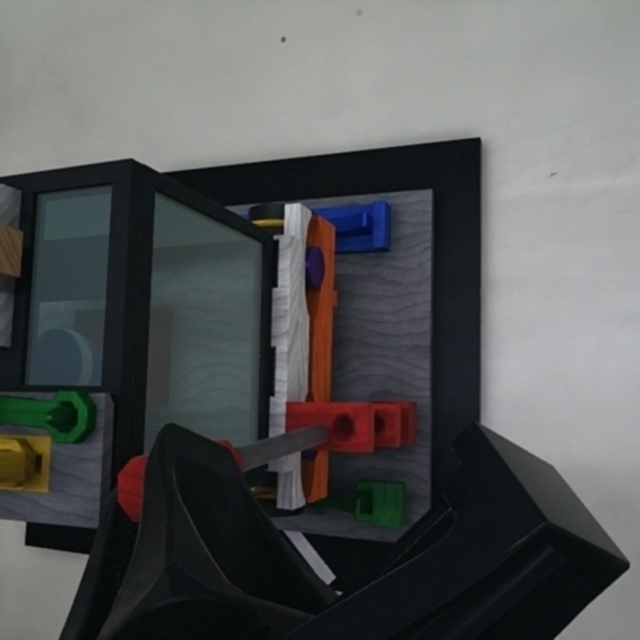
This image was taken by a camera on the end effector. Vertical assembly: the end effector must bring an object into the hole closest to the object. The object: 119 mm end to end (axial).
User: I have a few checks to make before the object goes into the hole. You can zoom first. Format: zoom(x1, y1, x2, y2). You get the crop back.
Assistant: zoom(270, 390, 370, 490)
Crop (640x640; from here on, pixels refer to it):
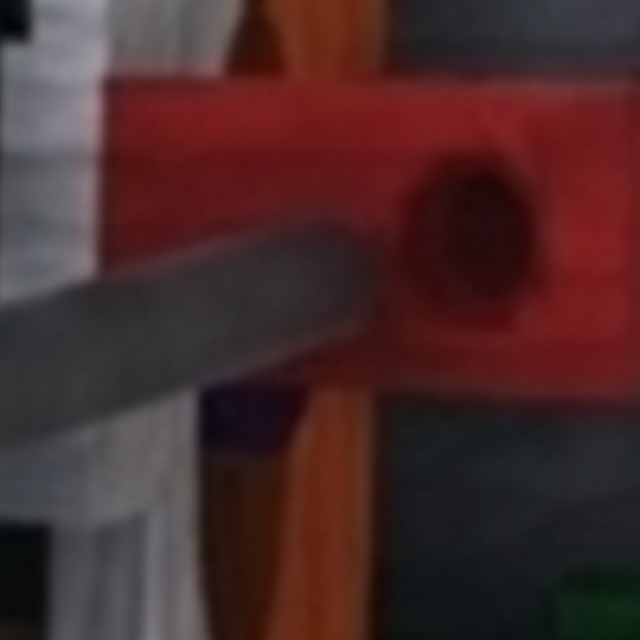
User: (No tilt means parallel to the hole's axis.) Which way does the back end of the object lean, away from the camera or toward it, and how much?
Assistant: Away from the camera, 2 degrees.
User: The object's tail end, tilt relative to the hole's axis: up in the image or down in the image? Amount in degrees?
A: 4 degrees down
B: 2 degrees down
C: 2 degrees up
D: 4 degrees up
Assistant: A
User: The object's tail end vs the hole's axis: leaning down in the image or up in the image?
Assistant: down
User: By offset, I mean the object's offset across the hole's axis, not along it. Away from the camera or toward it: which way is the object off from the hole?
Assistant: away
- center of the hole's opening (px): [464, 239]
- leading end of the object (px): [358, 264]
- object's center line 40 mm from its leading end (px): [83, 354]
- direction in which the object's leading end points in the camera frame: [0.39, 0.03, 0.92]
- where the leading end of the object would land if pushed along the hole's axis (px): [369, 263]
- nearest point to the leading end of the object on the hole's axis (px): [454, 240]
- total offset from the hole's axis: 0.68 cm
